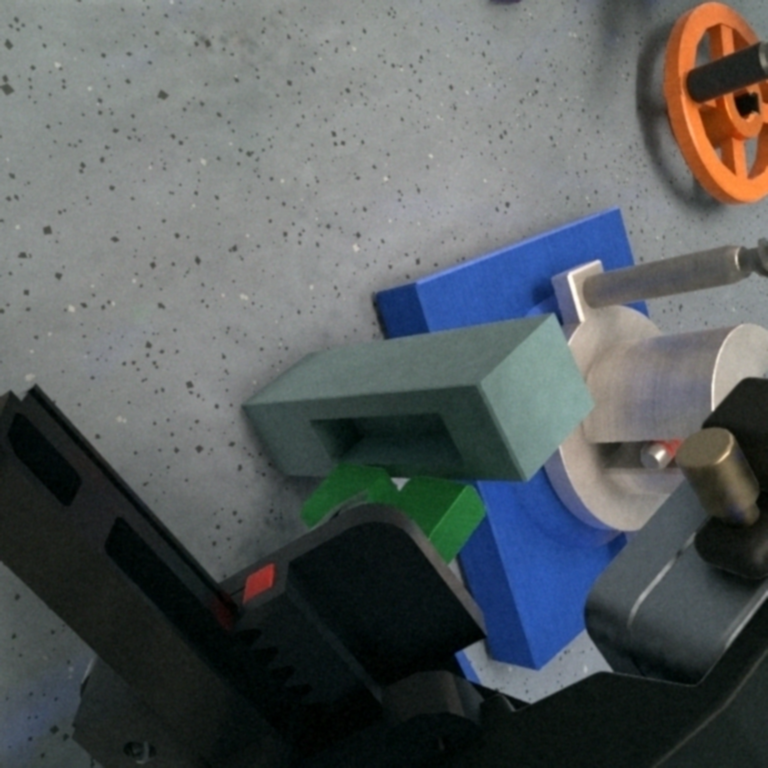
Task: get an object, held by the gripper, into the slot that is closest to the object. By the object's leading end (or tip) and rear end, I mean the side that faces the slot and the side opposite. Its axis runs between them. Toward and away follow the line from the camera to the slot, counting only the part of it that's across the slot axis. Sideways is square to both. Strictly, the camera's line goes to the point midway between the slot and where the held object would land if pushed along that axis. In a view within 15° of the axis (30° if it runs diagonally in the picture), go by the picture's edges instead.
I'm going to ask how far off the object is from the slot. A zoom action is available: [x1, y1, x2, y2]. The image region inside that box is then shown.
[190, 320, 620, 750]
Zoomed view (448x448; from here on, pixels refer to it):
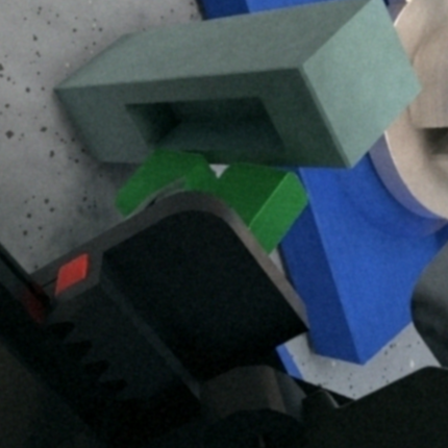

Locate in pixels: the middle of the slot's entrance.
x=198, y=125

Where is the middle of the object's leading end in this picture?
x=229, y=169

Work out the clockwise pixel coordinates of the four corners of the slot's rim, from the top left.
x=123, y=104, x=259, y=96, x=287, y=150, x=149, y=149

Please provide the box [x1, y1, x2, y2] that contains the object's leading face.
[158, 144, 311, 199]

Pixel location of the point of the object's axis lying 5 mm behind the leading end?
x=217, y=185

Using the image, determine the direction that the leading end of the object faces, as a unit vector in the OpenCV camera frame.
[0.59, -0.66, 0.47]

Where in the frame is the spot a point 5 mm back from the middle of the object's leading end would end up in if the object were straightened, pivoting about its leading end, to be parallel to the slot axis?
x=216, y=182

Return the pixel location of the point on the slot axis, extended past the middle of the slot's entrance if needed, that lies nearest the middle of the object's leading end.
x=192, y=131

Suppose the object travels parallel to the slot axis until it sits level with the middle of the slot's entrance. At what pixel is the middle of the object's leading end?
x=235, y=164

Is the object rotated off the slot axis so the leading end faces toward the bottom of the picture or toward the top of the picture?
up

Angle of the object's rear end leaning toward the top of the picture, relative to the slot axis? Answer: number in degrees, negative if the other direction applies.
-6

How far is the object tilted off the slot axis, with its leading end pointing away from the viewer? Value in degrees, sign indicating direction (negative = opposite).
-7

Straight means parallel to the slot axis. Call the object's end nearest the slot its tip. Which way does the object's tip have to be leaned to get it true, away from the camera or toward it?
Away

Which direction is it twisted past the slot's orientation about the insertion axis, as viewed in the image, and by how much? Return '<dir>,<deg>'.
clockwise,6

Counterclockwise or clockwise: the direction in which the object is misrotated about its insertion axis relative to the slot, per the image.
clockwise

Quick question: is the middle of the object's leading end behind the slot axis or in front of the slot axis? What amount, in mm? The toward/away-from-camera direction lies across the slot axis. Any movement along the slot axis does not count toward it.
in front, 0.4 mm

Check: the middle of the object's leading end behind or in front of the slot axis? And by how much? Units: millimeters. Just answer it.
in front, 0.4 mm

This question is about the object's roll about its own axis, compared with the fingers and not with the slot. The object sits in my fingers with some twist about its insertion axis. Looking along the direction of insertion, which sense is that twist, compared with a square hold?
Clockwise

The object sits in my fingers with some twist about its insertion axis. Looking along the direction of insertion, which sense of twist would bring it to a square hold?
Counterclockwise
